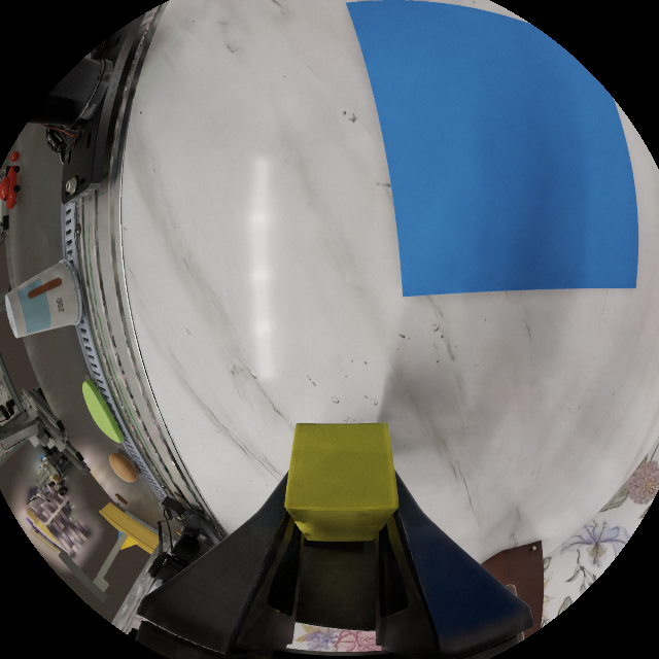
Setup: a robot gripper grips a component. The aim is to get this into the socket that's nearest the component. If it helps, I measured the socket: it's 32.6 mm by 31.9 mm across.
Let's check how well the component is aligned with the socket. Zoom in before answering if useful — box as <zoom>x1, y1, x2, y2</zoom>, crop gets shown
<zoom>180, 370, 440, 630</zoom>
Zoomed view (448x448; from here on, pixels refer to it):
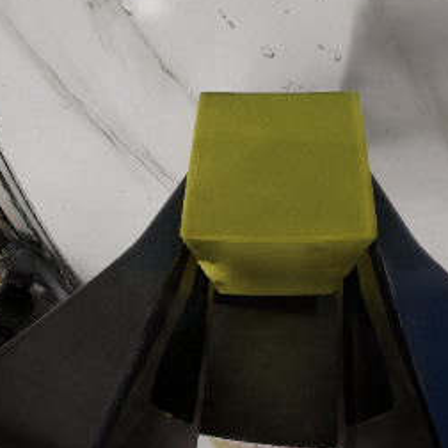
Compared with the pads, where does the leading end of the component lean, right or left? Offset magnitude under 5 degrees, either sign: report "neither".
neither
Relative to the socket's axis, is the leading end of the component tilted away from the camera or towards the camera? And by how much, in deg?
12 degrees away
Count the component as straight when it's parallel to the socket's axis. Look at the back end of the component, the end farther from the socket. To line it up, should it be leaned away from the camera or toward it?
Away
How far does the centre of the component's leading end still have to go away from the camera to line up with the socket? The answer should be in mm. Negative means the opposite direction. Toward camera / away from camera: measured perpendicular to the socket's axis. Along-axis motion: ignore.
0
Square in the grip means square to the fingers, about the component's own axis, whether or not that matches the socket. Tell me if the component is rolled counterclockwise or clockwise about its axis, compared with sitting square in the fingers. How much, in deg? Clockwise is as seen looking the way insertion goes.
1 degree counterclockwise
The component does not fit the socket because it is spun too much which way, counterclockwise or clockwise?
counterclockwise
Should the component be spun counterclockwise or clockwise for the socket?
Clockwise
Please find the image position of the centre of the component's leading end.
(276, 247)
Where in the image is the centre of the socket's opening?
(266, 262)
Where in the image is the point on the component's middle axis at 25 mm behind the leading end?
(277, 220)
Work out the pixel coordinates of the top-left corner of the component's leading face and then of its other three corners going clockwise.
(225, 200), (329, 200), (334, 294), (218, 293)
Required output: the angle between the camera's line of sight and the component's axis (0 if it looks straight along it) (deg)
15
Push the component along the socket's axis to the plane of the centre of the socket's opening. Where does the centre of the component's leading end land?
(276, 261)
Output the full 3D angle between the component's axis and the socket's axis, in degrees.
12
